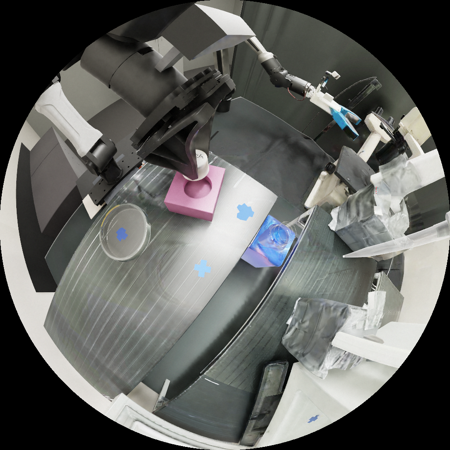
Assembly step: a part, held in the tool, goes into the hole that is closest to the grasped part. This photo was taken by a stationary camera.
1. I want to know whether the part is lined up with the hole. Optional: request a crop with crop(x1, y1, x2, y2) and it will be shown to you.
crop(150, 120, 250, 220)
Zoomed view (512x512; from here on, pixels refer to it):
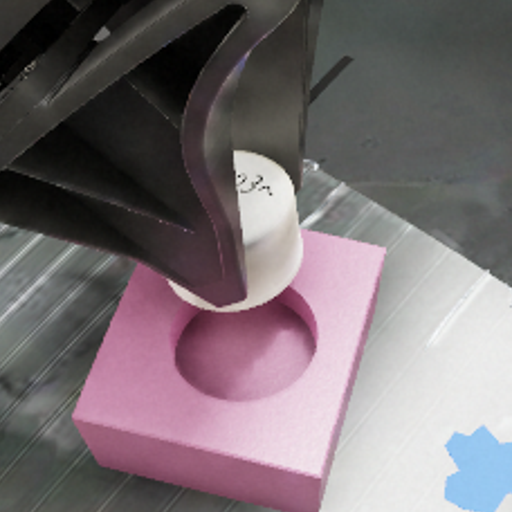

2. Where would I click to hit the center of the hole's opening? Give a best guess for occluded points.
[243, 335]

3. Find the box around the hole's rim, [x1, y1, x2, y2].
[169, 274, 318, 401]

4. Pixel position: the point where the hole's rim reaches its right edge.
[317, 327]

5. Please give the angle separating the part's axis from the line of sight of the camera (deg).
39°

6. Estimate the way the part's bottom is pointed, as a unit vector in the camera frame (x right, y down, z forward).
[-0.03, 0.31, 0.95]

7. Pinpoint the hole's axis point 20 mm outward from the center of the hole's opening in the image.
[239, 296]

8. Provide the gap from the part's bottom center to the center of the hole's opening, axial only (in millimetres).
6.8 mm

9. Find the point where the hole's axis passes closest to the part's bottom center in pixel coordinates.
[241, 322]

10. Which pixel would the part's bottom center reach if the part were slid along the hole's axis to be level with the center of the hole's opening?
[234, 269]

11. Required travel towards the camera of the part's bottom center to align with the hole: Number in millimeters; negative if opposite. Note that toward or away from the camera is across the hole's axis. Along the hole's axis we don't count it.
23.6

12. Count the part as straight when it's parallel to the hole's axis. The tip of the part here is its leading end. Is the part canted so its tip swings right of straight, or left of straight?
Right

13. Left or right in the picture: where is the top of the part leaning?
Left

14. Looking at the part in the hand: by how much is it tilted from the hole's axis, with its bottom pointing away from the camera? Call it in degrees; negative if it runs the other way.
-2
